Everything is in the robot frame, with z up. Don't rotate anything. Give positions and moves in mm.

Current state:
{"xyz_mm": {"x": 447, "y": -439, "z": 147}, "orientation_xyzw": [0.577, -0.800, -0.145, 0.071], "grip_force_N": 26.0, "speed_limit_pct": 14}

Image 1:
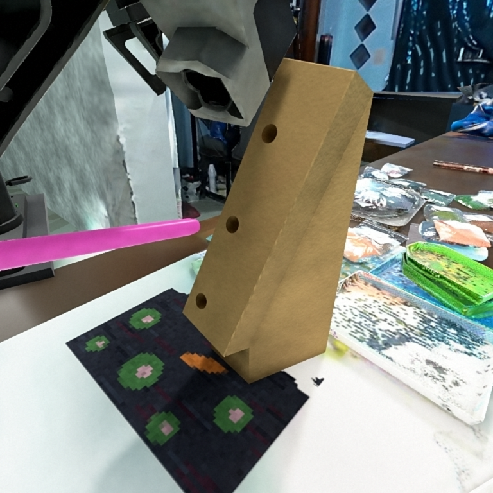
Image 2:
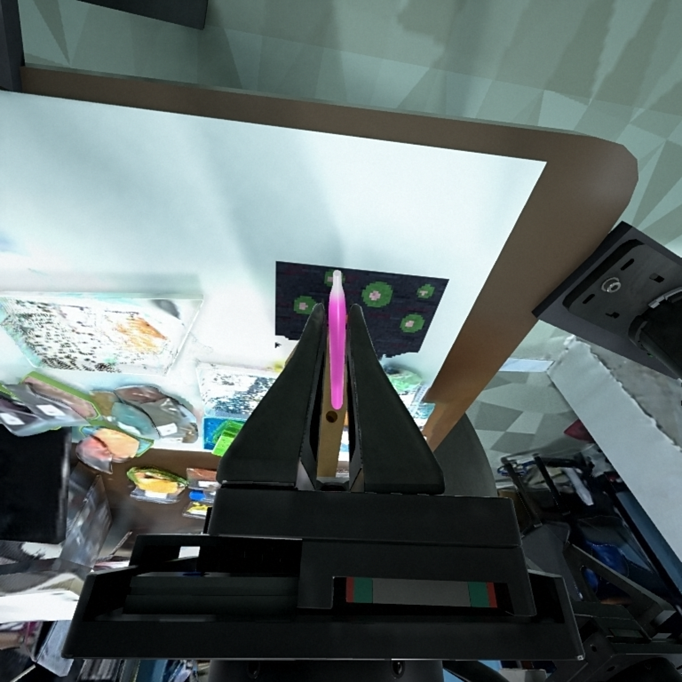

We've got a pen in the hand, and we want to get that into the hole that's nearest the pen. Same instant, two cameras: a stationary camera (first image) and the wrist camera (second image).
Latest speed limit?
14%
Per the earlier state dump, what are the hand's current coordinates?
{"x": 447, "y": -439, "z": 147}
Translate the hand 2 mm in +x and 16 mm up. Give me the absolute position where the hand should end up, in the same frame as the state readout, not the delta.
{"x": 449, "y": -439, "z": 163}
